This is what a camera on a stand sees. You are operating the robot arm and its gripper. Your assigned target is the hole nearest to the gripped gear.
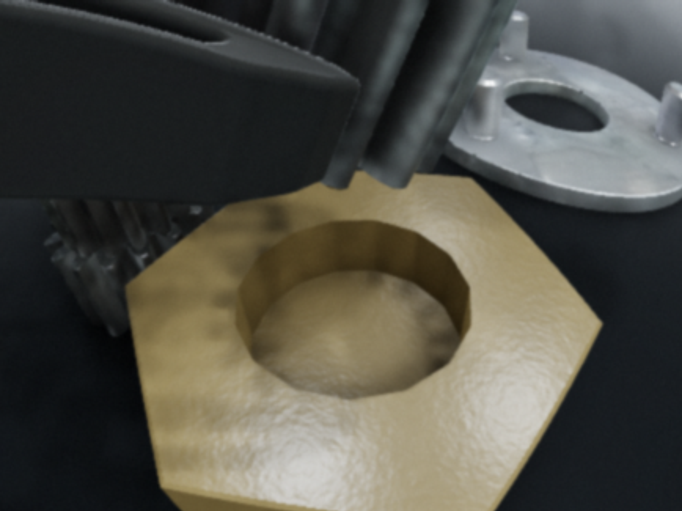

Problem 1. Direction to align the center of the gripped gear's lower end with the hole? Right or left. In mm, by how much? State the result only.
right, 7.8 mm
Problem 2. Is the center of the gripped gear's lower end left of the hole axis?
yes
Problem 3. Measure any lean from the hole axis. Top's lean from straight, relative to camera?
4° away from the camera.
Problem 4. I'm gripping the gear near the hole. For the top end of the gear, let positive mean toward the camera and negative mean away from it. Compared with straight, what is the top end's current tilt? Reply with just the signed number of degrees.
-4
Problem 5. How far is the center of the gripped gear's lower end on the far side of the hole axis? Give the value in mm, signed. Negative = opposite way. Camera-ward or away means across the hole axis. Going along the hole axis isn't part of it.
-5.2
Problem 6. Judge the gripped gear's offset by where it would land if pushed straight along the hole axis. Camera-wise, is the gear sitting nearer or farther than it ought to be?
nearer
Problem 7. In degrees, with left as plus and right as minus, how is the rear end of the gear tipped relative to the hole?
-25°
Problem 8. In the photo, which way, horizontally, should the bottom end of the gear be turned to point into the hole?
Right
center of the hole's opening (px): (352, 295)
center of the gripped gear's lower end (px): (273, 96)
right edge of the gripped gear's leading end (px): (427, 145)
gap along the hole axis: 43.3 mm
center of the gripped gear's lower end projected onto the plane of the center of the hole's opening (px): (312, 321)
